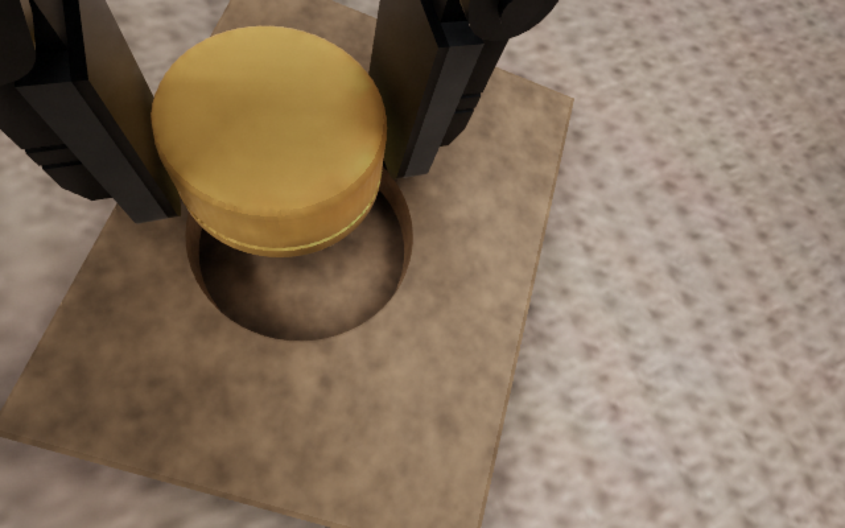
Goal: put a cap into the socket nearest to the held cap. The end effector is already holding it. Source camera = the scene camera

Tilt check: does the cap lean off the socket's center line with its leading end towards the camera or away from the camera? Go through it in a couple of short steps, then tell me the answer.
If it were straight, the cap would be seen about 27° from end-on
It's seen about 32° from end-on
Its upper end leans 32 - 27 = 5° away from the camera, so its leading end points towards the camera
Answer: Towards
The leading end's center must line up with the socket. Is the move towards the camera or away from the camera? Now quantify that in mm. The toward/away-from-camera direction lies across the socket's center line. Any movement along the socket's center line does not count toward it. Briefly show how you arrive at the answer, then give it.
Leading end at [283, 166], socket at [304, 230]
Gap along the axis ≈ 3.6 mm
Pushed straight in, it lands at [284, 174]
Its miss has a component of 57.2 px away from the camera
Scale that way ≈ 4.45 px/mm
Offset = 57.2 / 4.45 = 12.9 mm
Answer: Towards, 12.9 mm
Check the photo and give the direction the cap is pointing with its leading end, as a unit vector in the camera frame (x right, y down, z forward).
[-0.18, 0.34, 0.92]
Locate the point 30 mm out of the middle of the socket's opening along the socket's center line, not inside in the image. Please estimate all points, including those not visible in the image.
[299, 161]
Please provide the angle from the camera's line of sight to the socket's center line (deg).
20 degrees
